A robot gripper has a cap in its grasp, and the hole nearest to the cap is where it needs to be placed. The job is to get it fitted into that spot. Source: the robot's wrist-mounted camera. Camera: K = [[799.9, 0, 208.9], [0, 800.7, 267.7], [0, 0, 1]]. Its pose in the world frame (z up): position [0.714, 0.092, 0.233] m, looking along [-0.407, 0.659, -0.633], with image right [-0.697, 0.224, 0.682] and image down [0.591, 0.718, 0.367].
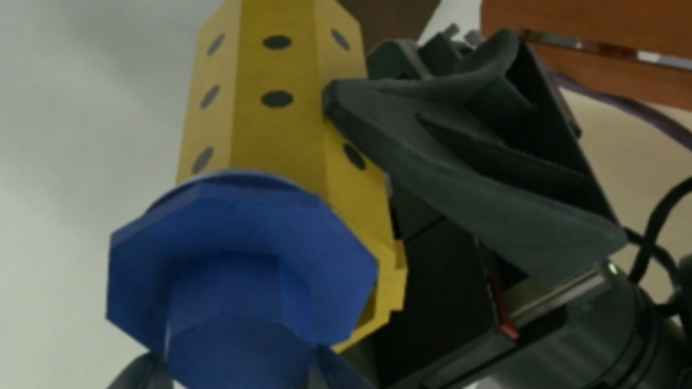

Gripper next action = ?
Tilt the cap's rear end 3° left and 5° closer to the camera, pivoting on its leading end. Move the cap 8.8 mm right and 17.5 mm farther from the camera. Then push it straight in.

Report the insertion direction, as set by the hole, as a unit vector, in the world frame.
[-0.74, 0.00, -0.67]

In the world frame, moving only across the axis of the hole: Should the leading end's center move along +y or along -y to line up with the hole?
+y

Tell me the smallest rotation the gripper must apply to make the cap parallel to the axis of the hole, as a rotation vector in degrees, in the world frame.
[4, 2, -4]

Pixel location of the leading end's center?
(235, 236)

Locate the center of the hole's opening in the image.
(278, 291)

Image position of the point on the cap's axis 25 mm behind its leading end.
(238, 343)

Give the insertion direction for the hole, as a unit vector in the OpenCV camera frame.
[0.06, -0.68, 0.73]

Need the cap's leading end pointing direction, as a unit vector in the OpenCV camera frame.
[0.00, -0.75, 0.67]

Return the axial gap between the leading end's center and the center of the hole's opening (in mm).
3.1 mm

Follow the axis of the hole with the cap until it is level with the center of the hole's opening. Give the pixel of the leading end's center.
(236, 226)
